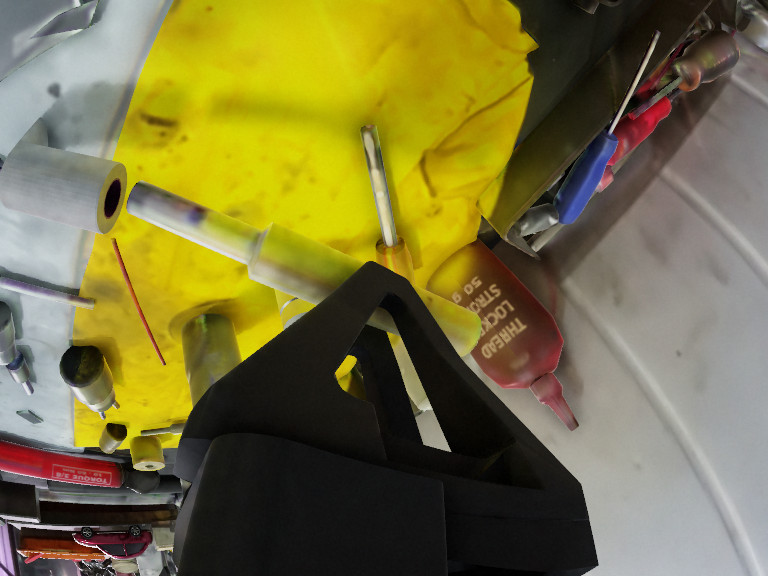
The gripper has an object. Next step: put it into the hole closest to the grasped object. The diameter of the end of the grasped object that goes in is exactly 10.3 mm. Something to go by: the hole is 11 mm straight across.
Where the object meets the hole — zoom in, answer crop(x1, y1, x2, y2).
crop(80, 110, 290, 320)
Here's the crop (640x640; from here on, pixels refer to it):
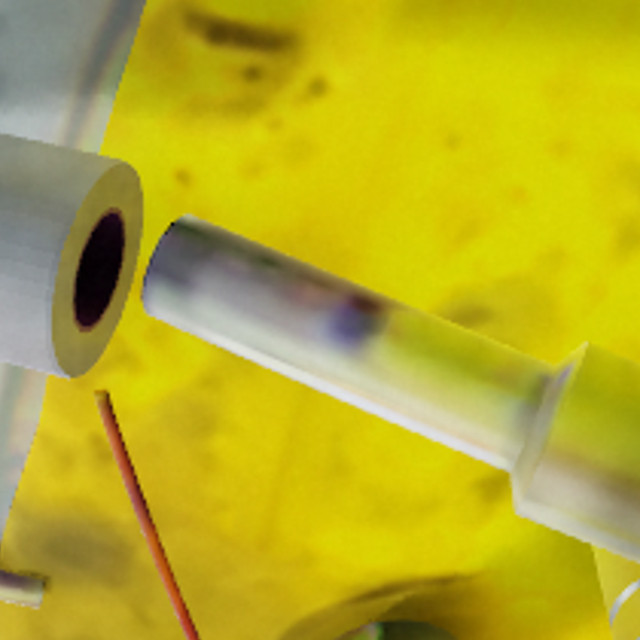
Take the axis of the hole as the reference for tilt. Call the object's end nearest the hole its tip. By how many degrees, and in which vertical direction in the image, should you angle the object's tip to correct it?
8° down
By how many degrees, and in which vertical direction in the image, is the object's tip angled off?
8° up
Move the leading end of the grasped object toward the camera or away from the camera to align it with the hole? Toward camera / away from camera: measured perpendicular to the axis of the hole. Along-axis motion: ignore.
away
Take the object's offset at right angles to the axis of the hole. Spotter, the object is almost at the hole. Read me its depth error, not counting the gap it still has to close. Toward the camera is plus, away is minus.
+2.1 mm
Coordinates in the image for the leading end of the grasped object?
(164,261)
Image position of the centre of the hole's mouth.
(99,270)
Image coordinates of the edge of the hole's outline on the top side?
(115,212)
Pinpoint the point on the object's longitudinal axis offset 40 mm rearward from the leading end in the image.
(540,422)
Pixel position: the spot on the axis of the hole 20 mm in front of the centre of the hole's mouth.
(282,315)
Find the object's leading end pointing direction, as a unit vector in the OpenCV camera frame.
[-0.84, -0.36, -0.40]
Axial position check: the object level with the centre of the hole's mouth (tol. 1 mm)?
no
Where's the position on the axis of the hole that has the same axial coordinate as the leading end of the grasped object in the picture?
(164,286)
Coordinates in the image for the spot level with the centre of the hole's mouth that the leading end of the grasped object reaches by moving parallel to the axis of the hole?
(98,245)
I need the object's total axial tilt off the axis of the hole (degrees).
8°
